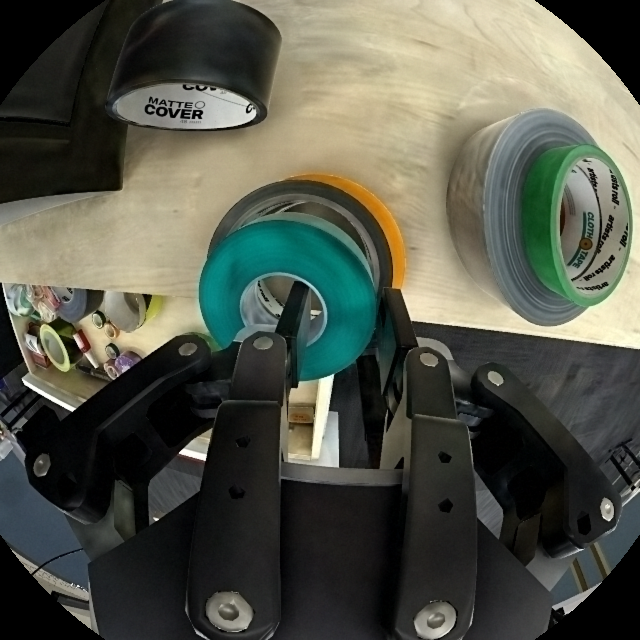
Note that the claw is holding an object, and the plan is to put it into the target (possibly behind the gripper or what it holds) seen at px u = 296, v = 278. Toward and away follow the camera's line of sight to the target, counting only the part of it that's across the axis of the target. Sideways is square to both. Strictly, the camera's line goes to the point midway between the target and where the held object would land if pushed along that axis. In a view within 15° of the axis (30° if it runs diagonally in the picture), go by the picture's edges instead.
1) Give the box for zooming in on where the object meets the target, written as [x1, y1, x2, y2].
[110, 110, 410, 410]
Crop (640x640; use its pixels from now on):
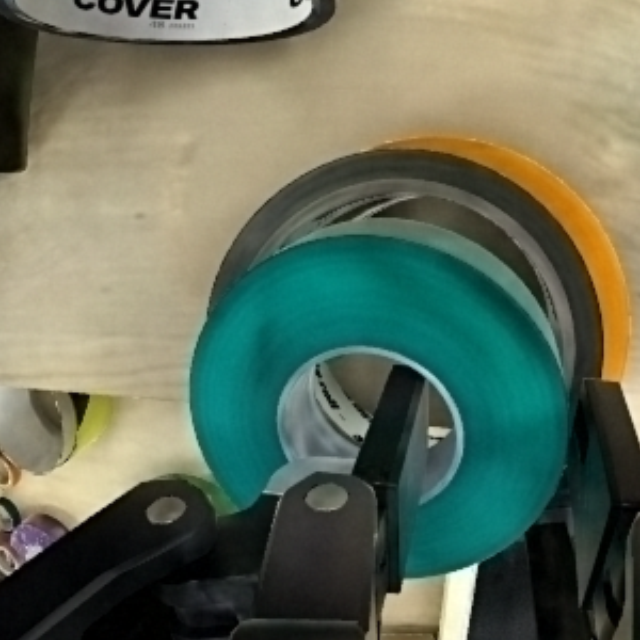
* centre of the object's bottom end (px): (387, 389)
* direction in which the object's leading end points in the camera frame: [0.09, -0.52, 0.85]
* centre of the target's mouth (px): (398, 359)
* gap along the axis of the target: 10.8 mm
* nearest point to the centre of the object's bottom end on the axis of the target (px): (391, 372)
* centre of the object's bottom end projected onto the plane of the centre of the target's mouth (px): (394, 375)
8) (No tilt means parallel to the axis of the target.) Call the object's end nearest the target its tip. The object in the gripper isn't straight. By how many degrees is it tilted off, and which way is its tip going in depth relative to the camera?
8°, tip toward the camera
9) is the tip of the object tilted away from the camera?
no
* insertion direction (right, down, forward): [0.05, -0.40, 0.92]
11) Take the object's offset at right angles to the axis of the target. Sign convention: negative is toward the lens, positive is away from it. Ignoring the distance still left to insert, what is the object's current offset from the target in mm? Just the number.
3.7
